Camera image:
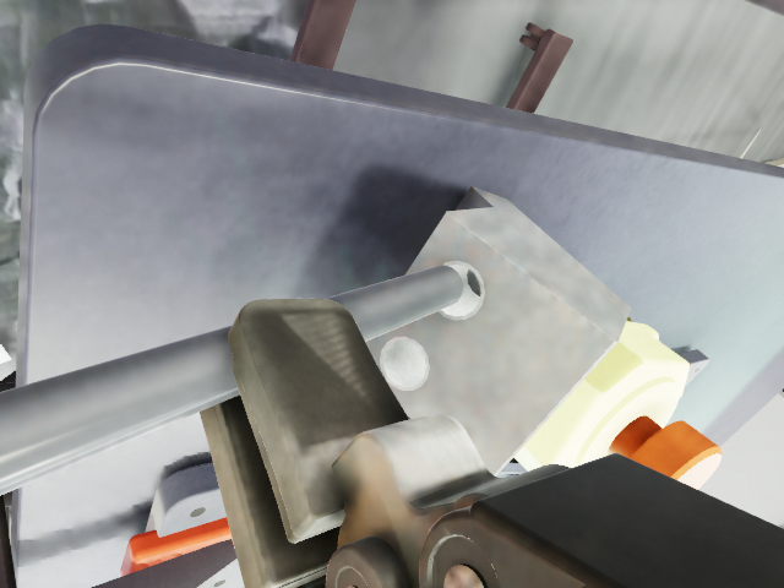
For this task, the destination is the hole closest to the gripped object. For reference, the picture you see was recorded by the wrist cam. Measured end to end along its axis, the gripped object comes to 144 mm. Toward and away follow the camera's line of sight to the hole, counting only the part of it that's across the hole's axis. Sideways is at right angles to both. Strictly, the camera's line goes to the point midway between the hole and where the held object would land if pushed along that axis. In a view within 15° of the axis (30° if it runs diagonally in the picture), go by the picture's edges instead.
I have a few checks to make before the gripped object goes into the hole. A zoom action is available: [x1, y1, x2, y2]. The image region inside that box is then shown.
[330, 200, 500, 370]
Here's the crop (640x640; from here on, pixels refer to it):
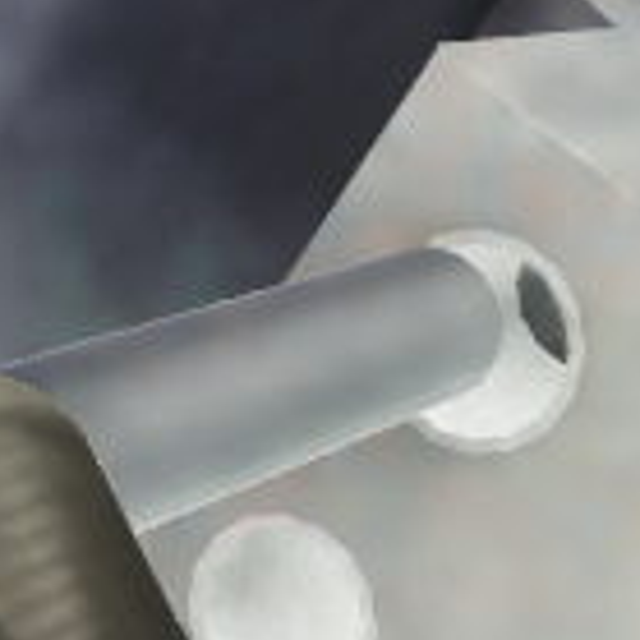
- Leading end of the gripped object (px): [445, 320]
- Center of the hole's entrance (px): [476, 342]
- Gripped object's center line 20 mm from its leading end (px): [293, 376]
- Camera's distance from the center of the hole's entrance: 15.4 cm
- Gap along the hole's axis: 5 mm
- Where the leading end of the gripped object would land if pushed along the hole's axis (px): [470, 310]
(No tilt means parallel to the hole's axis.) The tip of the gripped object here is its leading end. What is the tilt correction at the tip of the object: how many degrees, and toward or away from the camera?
8° away from the camera
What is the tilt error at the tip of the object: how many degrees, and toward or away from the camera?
8° toward the camera
